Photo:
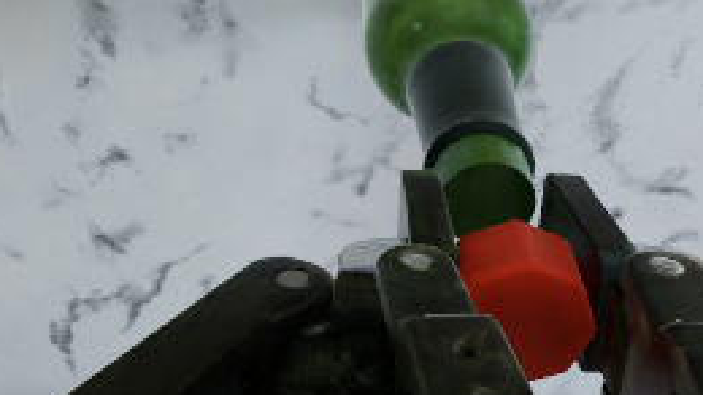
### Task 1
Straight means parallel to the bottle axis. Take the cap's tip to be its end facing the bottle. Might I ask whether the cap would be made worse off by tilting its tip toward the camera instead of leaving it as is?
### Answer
No
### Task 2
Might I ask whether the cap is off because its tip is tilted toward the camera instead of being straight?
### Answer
No
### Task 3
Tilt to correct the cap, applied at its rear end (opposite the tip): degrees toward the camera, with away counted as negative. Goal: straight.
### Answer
-5°
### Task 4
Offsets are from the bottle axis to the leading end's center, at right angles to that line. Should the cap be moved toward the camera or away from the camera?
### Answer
away from the camera
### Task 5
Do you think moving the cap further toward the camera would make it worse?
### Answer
Yes
